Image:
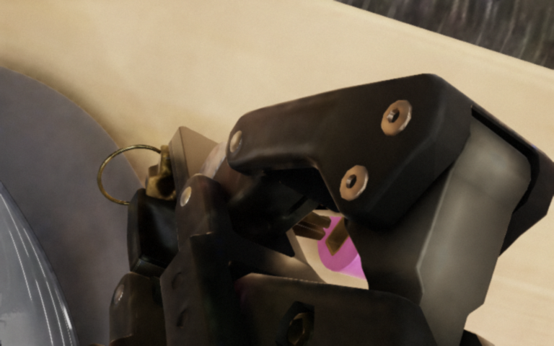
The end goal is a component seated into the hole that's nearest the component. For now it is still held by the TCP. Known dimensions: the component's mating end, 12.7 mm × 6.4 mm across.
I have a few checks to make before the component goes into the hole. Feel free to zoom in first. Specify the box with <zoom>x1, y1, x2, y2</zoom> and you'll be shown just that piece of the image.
<zoom>270, 170, 380, 280</zoom>
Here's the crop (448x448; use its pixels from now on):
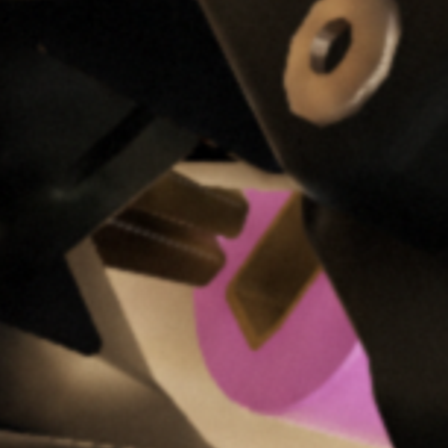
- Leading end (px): [226, 233]
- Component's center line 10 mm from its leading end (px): [132, 202]
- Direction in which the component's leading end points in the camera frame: [0.83, 0.31, 0.46]
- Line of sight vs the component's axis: 56 degrees
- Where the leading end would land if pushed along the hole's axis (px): [304, 259]
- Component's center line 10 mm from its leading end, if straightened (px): [133, 203]

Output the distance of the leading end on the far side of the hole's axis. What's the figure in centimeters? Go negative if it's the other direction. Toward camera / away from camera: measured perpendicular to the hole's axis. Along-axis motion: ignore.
-0.25
